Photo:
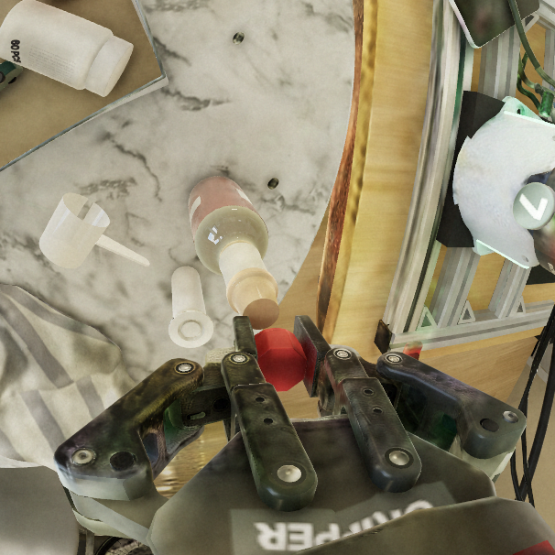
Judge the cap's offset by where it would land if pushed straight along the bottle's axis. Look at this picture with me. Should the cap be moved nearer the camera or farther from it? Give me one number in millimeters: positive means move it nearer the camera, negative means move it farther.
+8 mm
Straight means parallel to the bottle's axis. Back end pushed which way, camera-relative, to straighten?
Away from the camera.
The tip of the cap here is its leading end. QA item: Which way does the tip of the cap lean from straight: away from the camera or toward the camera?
The tip leans 5.7° away from the camera.
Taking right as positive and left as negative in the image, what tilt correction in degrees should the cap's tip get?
-3.4°
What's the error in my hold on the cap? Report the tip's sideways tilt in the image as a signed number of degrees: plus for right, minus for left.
3.4°
